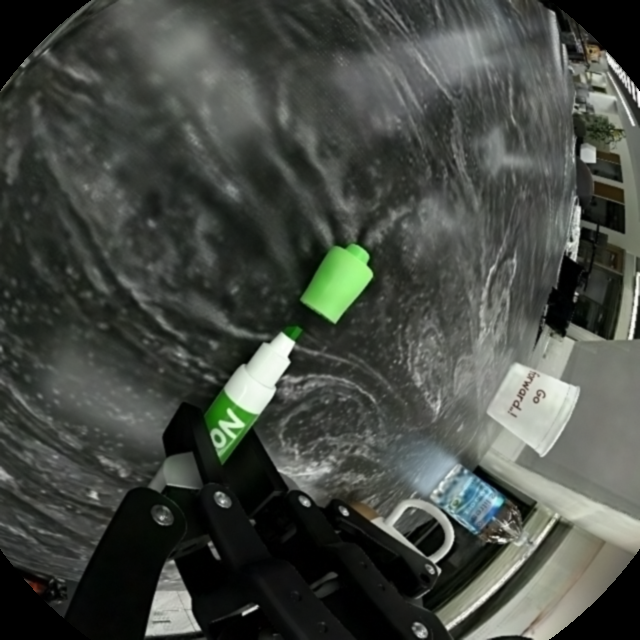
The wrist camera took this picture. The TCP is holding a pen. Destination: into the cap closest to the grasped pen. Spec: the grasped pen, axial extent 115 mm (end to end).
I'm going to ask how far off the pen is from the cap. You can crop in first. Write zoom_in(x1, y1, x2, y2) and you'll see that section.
zoom_in(210, 260, 350, 400)
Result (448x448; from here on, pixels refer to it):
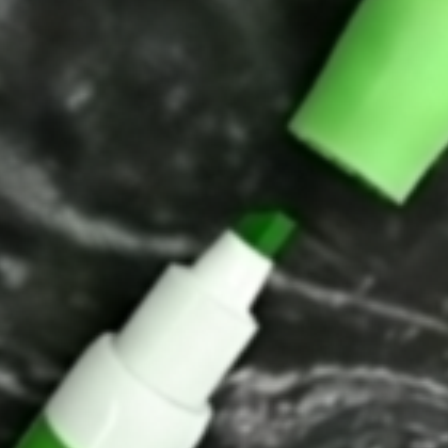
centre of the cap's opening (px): x=343, y=166
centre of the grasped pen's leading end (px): x=281, y=213
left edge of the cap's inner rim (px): x=296, y=134
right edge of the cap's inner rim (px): x=390, y=198
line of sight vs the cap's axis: 87 deg
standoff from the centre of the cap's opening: 8 mm
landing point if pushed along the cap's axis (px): x=324, y=152
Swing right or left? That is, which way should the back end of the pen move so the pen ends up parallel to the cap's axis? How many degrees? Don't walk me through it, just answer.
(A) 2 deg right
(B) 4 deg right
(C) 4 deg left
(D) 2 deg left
A
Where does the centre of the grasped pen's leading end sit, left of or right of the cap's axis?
left
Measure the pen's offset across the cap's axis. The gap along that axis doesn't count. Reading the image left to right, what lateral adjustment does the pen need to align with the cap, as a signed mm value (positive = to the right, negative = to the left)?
+3 mm
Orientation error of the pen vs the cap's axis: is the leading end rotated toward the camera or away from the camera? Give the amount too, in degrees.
2 deg away
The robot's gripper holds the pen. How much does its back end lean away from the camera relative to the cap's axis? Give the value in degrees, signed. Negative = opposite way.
-2
